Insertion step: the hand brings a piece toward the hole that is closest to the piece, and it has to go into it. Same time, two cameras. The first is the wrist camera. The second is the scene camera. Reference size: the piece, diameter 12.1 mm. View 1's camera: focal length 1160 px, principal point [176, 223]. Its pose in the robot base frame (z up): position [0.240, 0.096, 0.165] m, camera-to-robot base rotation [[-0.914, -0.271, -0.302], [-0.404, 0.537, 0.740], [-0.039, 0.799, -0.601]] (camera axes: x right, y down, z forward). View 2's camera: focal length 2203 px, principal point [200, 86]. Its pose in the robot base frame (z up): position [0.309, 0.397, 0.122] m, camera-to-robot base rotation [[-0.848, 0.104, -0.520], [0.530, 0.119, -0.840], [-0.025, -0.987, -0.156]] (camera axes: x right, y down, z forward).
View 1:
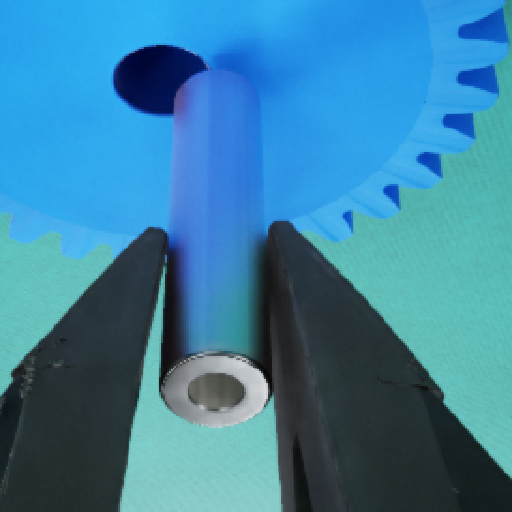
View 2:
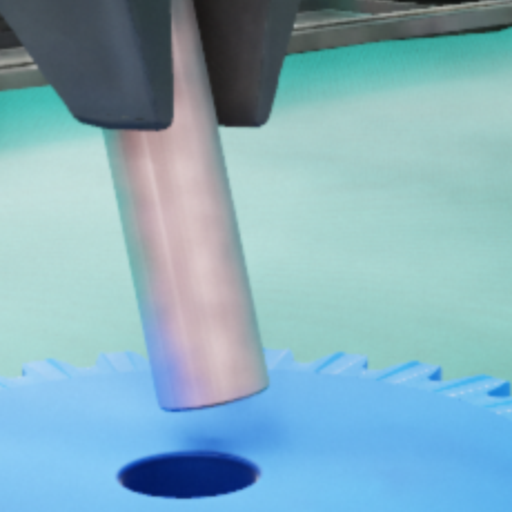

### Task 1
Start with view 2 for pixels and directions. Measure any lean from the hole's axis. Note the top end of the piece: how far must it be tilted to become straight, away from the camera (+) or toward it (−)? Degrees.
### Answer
-8°

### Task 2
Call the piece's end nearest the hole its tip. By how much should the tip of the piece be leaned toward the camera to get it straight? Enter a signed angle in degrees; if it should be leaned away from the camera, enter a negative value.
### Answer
-8°

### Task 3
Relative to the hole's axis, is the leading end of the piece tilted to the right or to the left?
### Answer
Right

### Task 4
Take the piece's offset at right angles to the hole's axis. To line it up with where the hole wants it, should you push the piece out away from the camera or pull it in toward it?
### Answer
Pull in

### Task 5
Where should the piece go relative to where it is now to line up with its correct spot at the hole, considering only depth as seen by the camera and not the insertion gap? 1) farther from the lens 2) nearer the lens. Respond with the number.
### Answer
2
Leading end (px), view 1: [217, 104]
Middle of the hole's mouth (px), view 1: [163, 82]
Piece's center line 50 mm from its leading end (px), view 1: [216, 368]
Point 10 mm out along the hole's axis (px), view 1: [160, 134]
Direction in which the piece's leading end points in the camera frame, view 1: [0.03, -0.65, 0.76]
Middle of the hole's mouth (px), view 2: [188, 473]
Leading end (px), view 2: [214, 397]
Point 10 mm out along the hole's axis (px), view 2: [186, 379]
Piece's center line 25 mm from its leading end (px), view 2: [168, 166]
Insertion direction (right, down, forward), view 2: [0.03, 0.99, 0.16]
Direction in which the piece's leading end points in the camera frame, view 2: [0.20, 0.98, 0.03]
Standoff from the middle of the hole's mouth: 6 mm
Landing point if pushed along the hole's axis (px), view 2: [216, 449]
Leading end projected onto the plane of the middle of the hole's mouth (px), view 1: [218, 75]

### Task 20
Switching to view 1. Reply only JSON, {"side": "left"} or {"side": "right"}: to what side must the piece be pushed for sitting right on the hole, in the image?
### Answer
{"side": "left"}

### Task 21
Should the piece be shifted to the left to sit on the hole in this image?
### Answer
Yes
